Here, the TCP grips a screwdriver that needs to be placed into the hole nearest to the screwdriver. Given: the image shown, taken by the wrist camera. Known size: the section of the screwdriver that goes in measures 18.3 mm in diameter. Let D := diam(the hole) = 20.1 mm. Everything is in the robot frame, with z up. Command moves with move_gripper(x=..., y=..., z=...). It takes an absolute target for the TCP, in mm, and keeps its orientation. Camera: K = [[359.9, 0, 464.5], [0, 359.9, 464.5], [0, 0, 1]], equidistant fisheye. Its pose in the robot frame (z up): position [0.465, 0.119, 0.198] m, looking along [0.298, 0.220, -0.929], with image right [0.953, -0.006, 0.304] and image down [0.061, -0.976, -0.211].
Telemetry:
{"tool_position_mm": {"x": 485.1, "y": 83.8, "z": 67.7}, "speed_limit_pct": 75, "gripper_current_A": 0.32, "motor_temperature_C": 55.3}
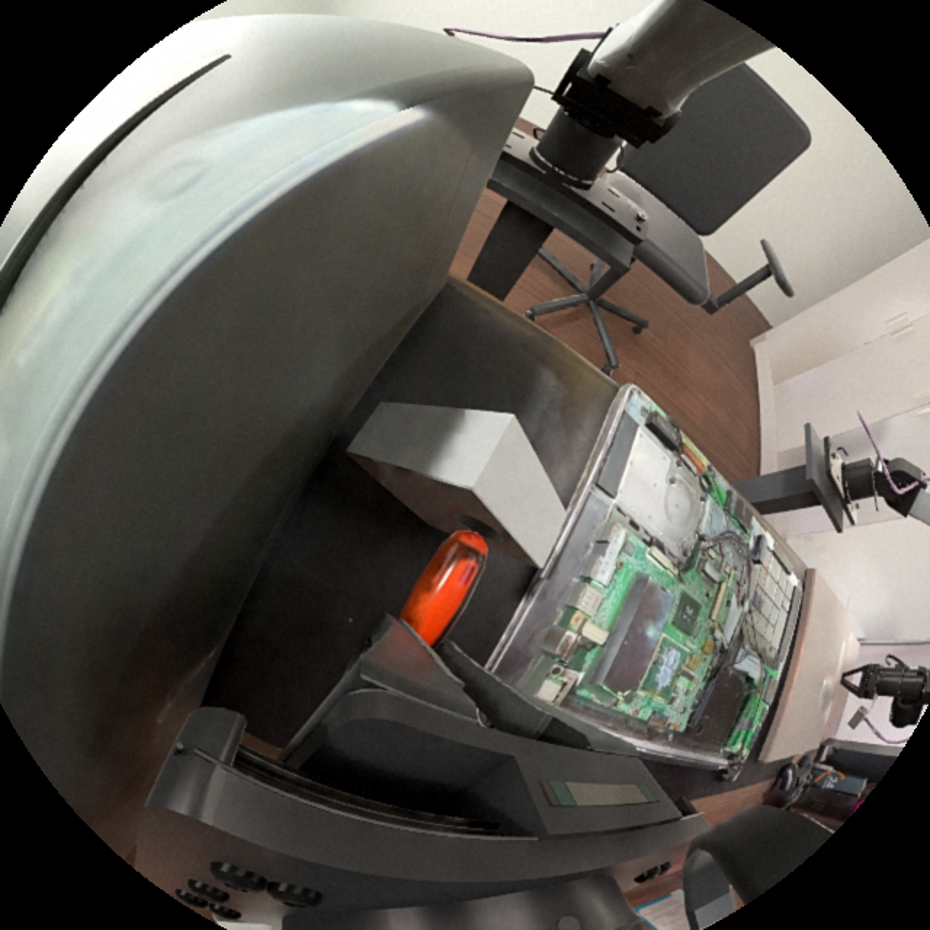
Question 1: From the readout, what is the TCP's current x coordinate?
485.1 mm
